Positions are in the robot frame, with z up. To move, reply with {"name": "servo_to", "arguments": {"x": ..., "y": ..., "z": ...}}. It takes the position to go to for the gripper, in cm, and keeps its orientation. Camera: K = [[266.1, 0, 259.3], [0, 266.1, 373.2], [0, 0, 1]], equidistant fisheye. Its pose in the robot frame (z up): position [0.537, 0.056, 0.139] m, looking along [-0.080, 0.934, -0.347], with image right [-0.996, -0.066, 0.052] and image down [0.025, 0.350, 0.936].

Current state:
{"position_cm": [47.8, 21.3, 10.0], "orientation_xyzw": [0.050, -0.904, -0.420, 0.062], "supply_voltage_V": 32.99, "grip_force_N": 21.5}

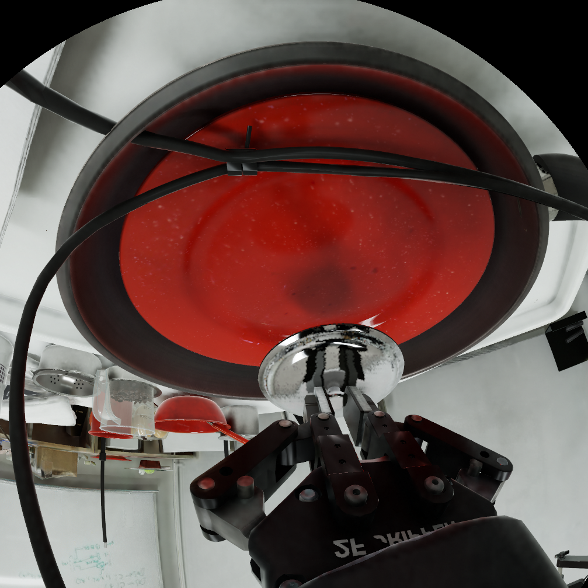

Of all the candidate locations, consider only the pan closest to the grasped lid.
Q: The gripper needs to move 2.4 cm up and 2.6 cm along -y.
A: {"name": "servo_to", "arguments": {"x": 47.8, "y": 18.7, "z": 12.4}}
